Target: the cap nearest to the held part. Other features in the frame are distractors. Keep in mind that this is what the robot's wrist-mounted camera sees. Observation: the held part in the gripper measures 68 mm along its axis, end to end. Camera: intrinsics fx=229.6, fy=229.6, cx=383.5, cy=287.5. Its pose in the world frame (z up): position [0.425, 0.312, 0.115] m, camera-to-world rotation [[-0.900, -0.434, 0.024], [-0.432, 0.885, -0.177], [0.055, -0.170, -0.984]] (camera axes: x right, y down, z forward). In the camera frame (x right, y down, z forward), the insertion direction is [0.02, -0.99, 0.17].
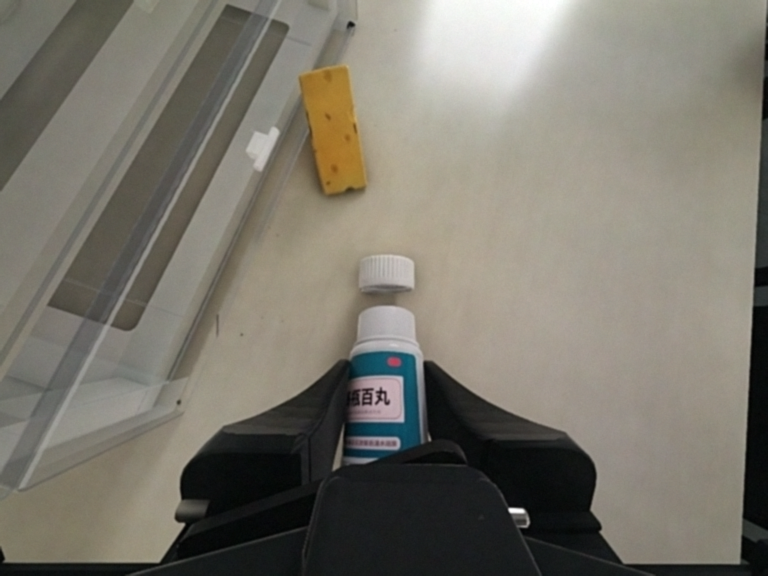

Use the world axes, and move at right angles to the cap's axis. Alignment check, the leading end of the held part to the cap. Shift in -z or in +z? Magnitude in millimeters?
Can't tell exactly from this view: probably between 25.0 mm -z and 9.0 mm -z. A closer look or another angle would help.
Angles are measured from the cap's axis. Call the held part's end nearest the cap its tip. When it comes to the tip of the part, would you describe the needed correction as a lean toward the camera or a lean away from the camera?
Toward
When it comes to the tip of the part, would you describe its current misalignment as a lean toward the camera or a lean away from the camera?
Away
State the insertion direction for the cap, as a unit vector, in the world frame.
[0.42, -0.91, 0.00]
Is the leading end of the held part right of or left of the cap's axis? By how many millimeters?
0.3 mm right
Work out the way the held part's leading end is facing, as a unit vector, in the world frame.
[0.37, -0.84, -0.39]
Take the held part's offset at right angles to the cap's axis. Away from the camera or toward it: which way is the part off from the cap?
toward
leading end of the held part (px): (386, 318)
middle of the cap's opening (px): (386, 289)
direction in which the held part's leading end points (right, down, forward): [0.01, -0.84, 0.54]
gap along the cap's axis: 19.6 mm
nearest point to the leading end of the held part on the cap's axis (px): (386, 320)
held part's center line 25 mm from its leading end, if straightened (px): (385, 366)
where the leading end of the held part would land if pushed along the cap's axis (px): (387, 284)
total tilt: 23°
